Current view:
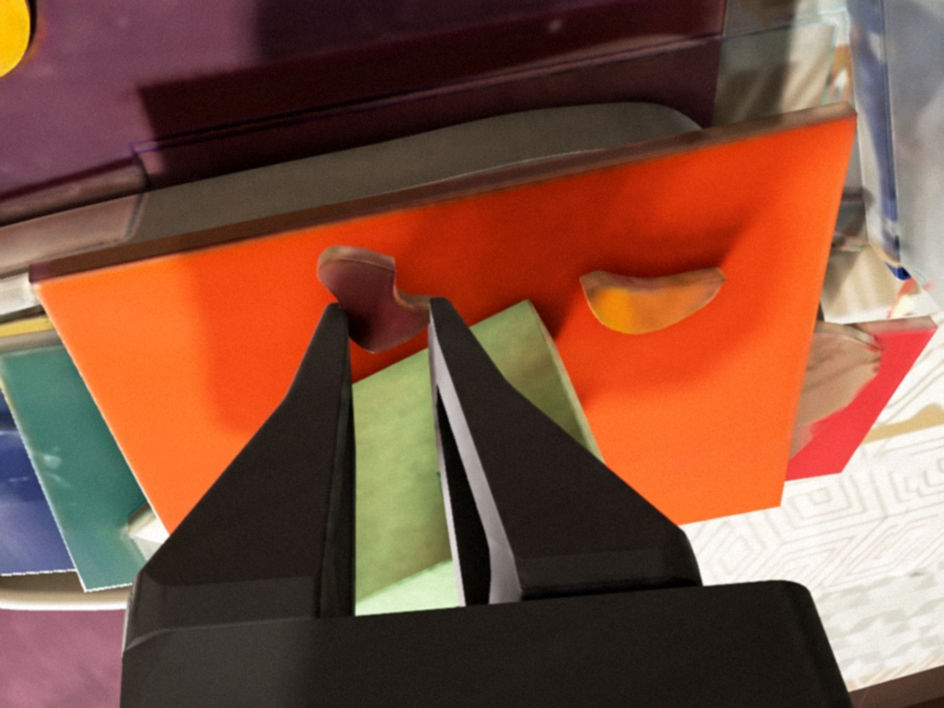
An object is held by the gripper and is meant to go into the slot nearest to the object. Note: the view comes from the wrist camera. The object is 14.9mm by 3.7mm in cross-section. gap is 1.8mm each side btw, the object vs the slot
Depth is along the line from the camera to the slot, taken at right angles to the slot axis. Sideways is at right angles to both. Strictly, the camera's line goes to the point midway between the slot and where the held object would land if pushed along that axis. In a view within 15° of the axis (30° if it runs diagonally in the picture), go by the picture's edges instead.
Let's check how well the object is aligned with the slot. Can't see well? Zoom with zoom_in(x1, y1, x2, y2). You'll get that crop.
zoom_in(210, 180, 650, 620)
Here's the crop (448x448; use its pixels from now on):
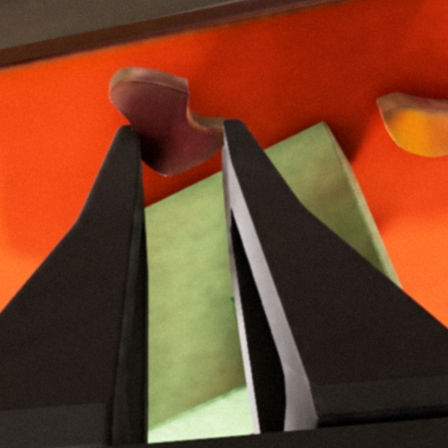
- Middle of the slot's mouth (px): [279, 293]
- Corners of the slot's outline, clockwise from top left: [229, 298], [320, 255], [332, 287], [238, 331]
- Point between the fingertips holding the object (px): [181, 149]
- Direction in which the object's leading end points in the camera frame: [0.49, 0.60, 0.63]
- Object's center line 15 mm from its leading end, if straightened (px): [157, 105]
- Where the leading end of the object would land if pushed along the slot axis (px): [265, 244]
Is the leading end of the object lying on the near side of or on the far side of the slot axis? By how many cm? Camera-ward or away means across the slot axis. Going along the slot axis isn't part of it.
Far side, 1.08 cm
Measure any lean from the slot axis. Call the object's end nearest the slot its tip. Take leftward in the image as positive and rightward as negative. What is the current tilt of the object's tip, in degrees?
-3°
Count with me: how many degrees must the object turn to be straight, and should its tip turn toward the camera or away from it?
10 degrees, away from the camera.
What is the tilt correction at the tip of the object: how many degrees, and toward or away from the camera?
10° away from the camera
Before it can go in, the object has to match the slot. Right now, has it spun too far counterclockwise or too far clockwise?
clockwise
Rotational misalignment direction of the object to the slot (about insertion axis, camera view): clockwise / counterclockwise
clockwise
